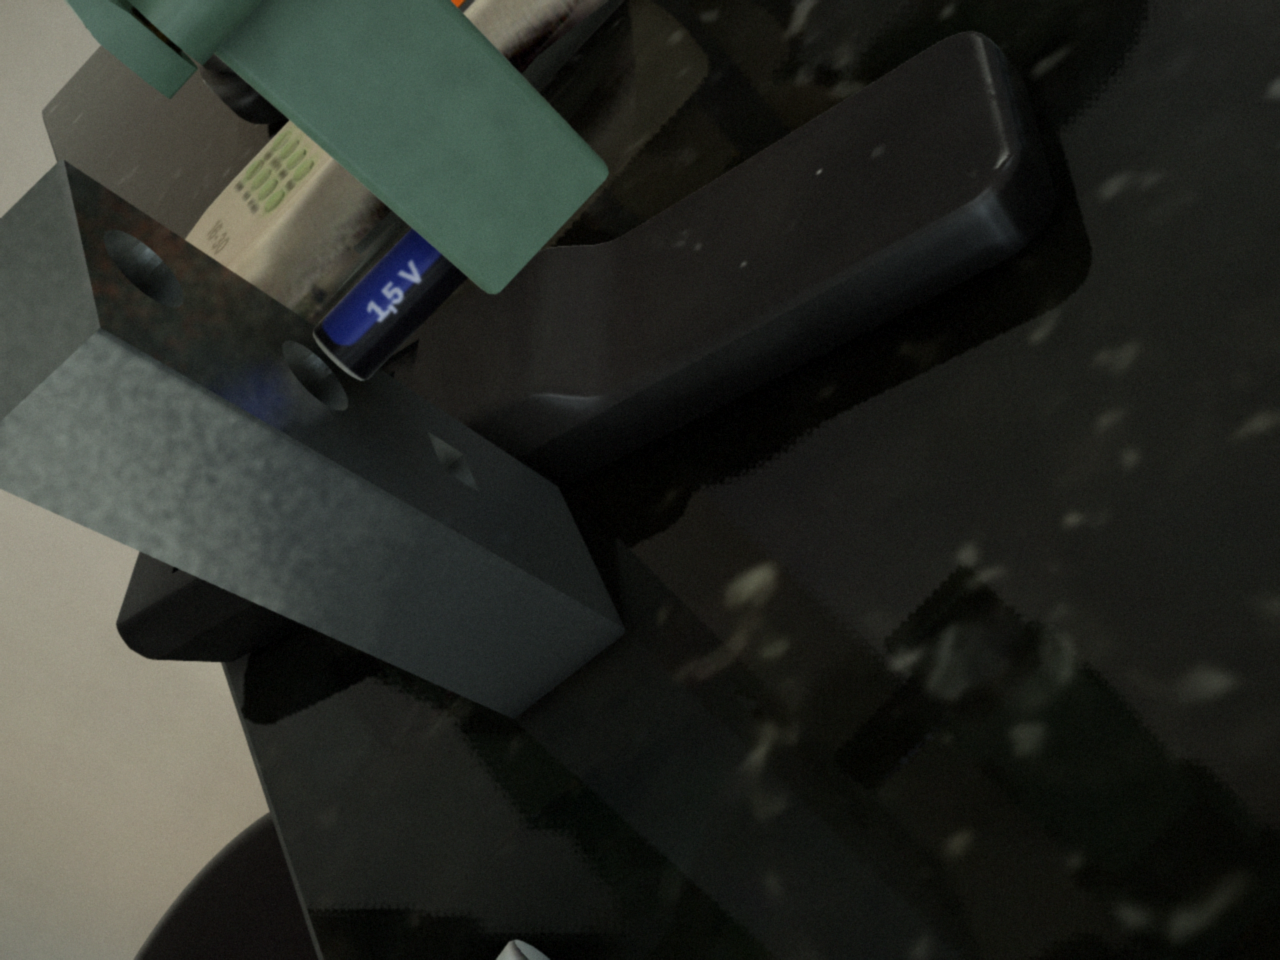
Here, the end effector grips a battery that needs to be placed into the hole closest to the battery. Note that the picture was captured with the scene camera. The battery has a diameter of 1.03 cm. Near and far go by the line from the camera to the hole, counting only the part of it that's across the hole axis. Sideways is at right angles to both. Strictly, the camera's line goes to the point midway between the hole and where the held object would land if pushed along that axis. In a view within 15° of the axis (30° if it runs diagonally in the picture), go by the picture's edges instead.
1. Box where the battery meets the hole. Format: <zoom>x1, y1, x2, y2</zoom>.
<zoom>190, 180, 470, 460</zoom>
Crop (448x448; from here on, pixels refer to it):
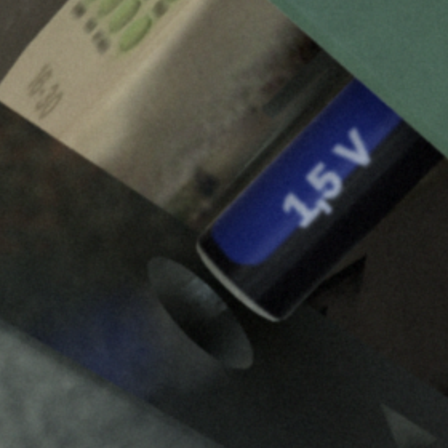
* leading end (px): (233, 285)
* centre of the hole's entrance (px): (201, 312)
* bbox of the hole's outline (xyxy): [147, 257, 252, 368]
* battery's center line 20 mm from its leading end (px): (393, 122)
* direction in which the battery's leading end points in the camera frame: [-0.71, 0.70, 0.06]
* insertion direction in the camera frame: [-0.76, 0.61, 0.24]
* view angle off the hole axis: 70°
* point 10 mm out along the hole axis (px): (283, 239)
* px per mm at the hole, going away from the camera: 4.0
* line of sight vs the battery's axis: 82°
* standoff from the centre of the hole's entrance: 3 mm
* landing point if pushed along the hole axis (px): (212, 305)

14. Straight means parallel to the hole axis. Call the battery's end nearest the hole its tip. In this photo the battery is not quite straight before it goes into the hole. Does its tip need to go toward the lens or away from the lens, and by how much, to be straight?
Away from the lens, 11°

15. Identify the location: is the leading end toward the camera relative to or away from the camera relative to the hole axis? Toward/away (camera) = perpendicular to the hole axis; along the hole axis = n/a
away

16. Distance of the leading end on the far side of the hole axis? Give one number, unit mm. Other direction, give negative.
3

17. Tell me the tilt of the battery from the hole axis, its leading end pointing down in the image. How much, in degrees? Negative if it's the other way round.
4

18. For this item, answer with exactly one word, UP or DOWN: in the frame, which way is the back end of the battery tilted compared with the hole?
UP
